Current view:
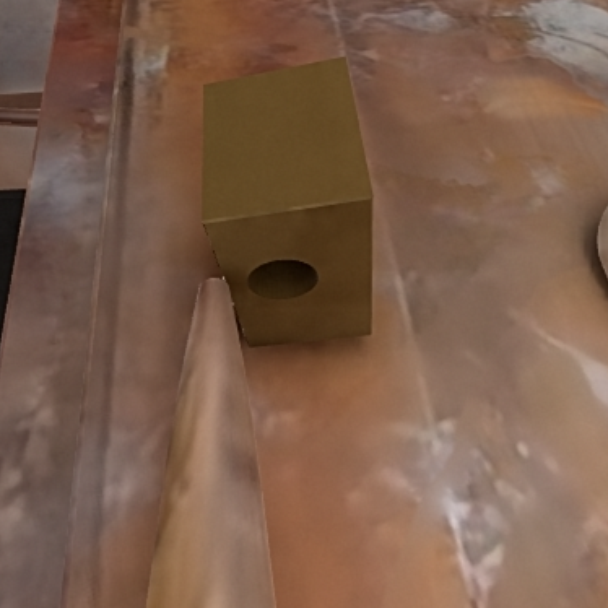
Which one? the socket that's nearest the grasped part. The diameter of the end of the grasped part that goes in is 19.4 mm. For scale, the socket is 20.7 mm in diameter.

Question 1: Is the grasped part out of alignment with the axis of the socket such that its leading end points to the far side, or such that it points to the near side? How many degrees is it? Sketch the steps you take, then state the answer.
If it were straight, the grasped part would be seen about 56° from end-on
It's seen about 56° from end-on
Its back end leans 56 - 56 = 0°
Answer: 0°
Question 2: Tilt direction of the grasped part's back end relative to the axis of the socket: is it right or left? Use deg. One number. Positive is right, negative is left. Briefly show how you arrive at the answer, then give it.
Leading end at (214, 281)
50 mm back along its center line: (212, 450)
If it were straight, that would be at (214, 450)
The difference has a component of 2.5 px left
At about 4.08 px/mm, that's 2.5 / 4.08 = 0.6 mm
Its back end leans asin(0.6 / 50) = 1° that way, so its leading end points right
Answer: -1
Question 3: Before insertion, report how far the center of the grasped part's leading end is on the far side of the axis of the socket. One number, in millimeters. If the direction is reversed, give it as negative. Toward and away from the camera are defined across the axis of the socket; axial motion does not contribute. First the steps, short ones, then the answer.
Leading end at (214, 281), socket at (282, 280)
Gap along the axis ≈ 1.1 mm
Pushed straight in, it lands at (214, 278)
Its miss has a component of 5.1 px to the near side
Scale that way ≈ 1.92 px/mm
Offset = 5.1 / 1.92 = 2.7 mm
Answer: -2.7
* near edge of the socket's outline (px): (283, 259)
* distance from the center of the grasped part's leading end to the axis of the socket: 20.0 mm
